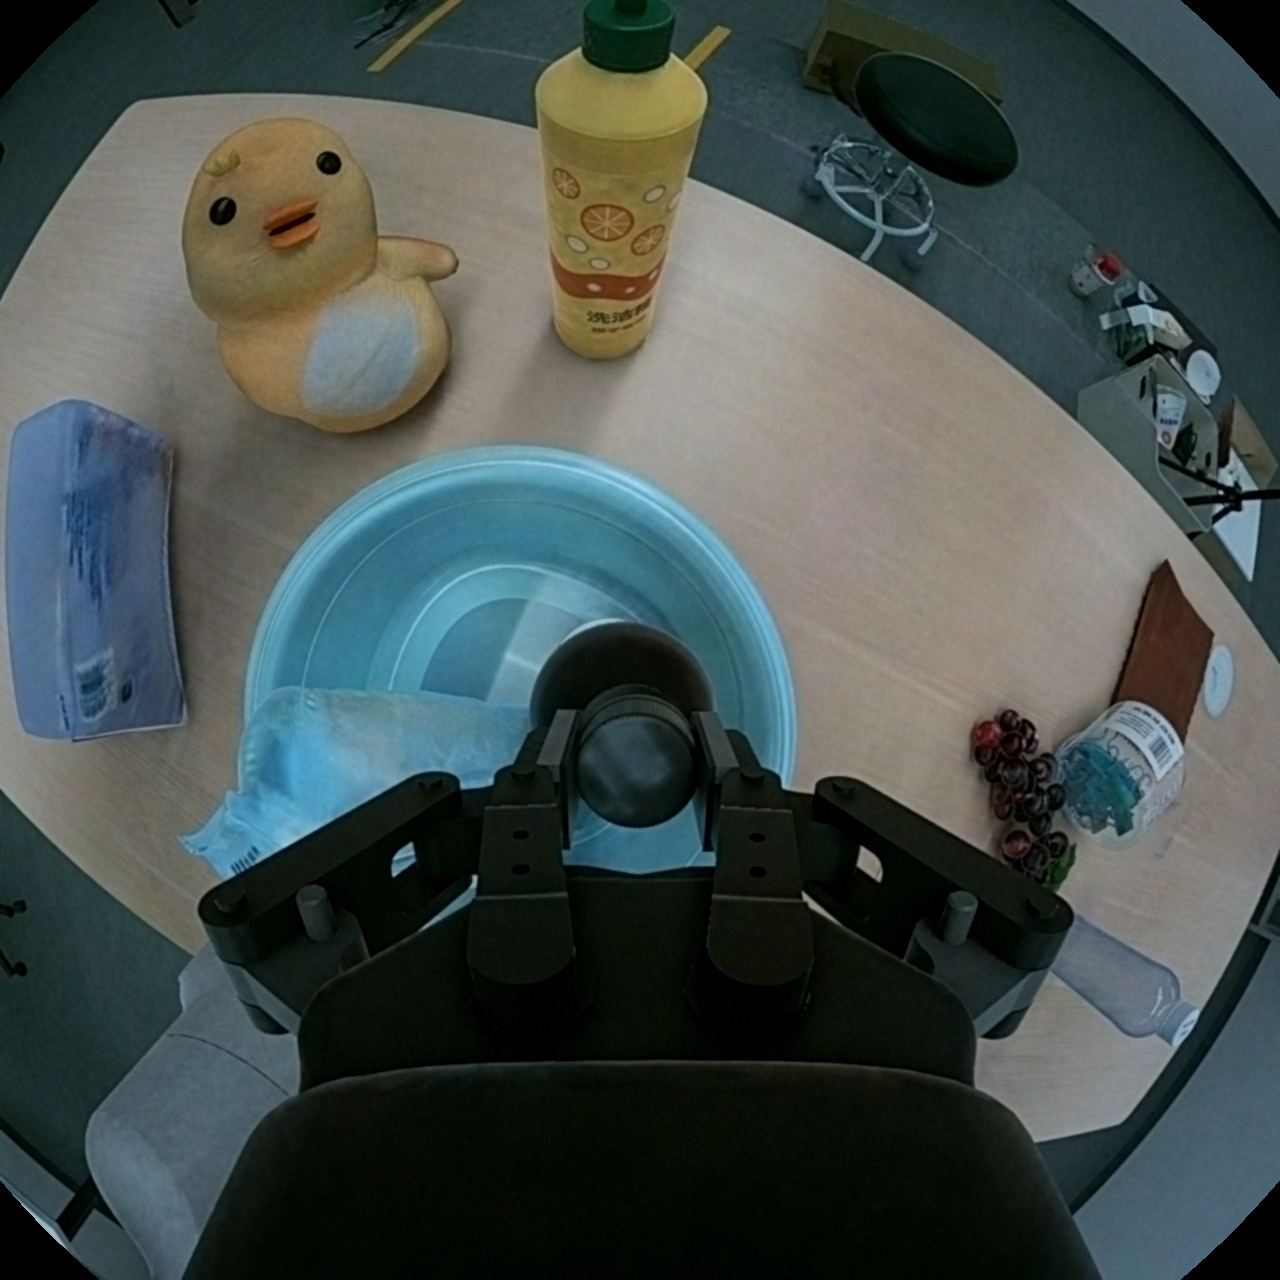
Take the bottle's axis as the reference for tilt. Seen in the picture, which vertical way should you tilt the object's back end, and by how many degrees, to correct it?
Up, 5°
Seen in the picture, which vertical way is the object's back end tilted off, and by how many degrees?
Down, 5°
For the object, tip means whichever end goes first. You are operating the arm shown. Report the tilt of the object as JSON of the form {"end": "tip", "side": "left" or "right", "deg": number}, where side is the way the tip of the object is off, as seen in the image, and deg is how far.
{"end": "tip", "side": "right", "deg": 5}
